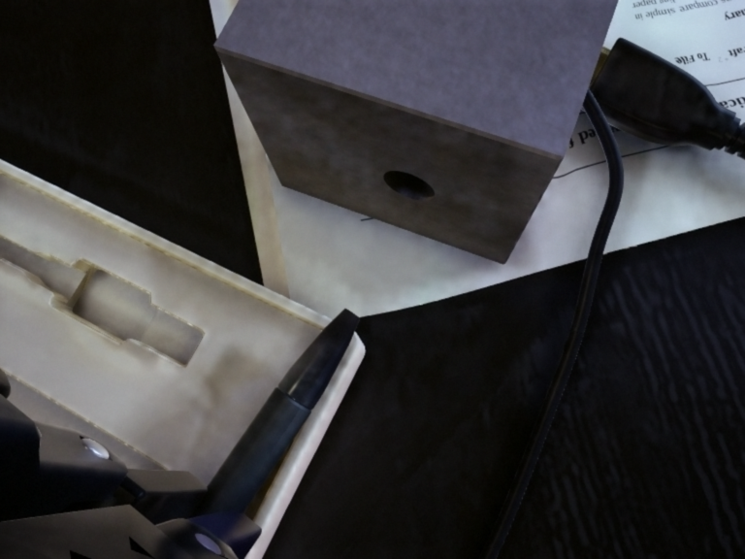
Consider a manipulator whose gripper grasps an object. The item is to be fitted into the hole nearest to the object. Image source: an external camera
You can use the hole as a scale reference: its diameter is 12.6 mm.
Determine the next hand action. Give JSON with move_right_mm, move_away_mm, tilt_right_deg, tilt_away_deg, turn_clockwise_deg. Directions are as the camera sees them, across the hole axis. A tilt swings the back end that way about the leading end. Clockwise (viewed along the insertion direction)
{"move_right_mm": 0.6, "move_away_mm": 1.6, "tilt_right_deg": 12, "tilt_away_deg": -6, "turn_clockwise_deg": 0}
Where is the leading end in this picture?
(352, 313)
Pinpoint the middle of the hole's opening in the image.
(408, 186)
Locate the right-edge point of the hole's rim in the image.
(434, 196)
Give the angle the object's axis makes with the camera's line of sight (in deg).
86
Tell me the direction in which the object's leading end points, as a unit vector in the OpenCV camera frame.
[0.56, -0.82, 0.13]
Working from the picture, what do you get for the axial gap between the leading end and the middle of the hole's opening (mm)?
33
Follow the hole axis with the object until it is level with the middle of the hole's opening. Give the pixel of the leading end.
(407, 182)
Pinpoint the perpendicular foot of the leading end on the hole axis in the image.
(354, 315)
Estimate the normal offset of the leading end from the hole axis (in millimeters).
2
